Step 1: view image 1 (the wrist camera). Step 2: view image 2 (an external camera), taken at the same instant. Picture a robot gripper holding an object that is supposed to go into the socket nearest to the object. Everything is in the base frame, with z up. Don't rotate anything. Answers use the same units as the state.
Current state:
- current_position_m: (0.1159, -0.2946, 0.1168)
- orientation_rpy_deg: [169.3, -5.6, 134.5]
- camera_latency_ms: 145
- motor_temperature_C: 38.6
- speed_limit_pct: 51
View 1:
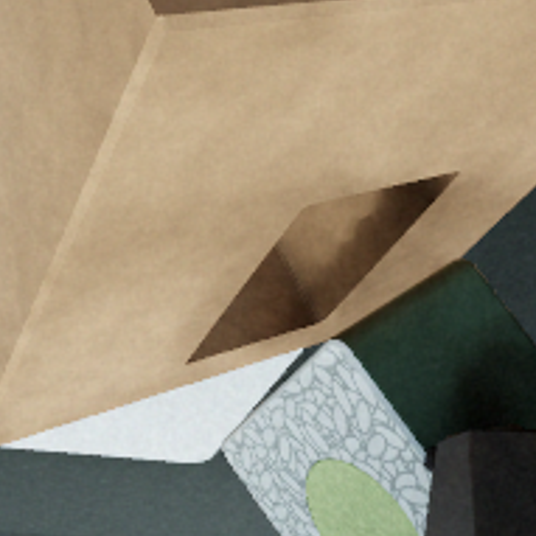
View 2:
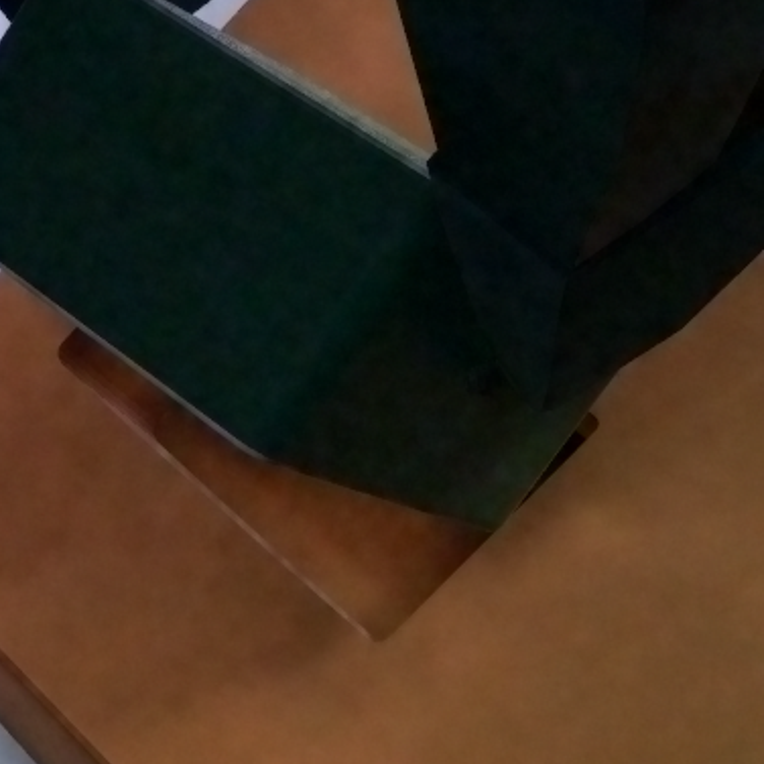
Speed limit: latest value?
51%
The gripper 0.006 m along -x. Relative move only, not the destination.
(-0.0060, 0.0000, 0.0000)
